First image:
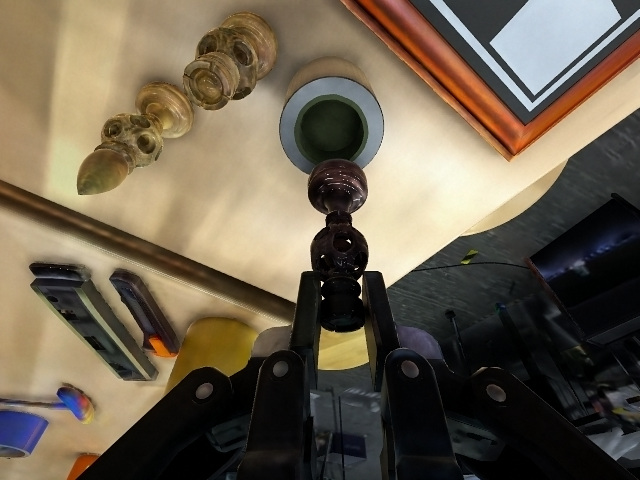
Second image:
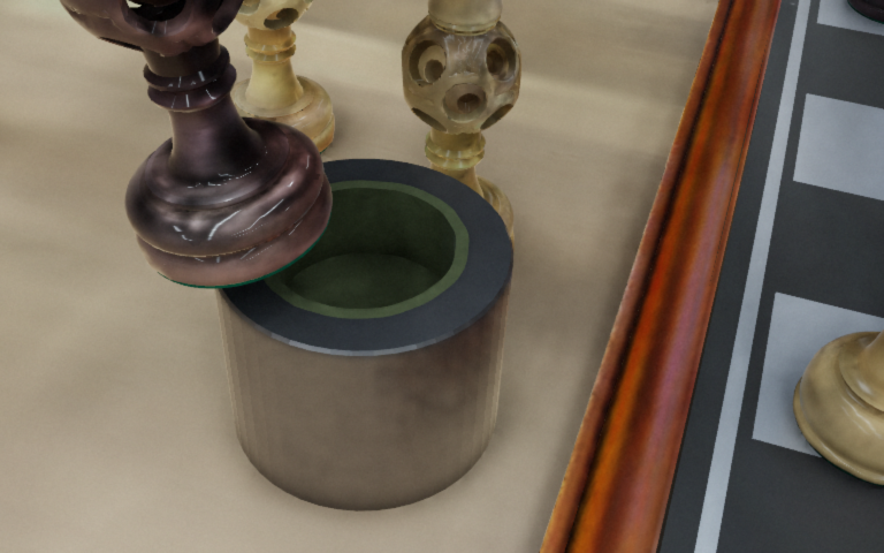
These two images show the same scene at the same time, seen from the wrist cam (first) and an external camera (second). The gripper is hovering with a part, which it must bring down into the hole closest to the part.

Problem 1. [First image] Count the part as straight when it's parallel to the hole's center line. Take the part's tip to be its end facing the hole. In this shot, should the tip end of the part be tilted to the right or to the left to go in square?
It should be tilted to the left.

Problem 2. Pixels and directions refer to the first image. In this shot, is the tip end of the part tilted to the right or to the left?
It's tilted to the right.

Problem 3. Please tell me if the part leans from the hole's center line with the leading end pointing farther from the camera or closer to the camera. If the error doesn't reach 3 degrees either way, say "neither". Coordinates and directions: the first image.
Closer

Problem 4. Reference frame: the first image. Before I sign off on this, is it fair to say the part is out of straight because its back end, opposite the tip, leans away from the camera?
Yes

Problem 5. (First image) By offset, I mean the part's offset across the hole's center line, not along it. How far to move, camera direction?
20.9 mm toward the camera.

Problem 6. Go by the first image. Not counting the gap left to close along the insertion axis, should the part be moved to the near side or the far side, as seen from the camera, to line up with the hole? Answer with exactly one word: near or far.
near
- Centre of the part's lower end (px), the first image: (337, 182)
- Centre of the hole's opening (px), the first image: (331, 134)
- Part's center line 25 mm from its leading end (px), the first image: (338, 217)
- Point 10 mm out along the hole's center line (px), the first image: (332, 142)
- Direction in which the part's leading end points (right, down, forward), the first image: [0.01, -0.78, 0.63]
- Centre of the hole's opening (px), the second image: (363, 244)
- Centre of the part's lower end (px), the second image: (239, 223)
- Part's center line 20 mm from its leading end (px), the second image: (205, 119)
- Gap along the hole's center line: 11.1 mm
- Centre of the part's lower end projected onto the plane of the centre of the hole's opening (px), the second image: (245, 275)
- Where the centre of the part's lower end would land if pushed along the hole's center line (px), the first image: (336, 171)
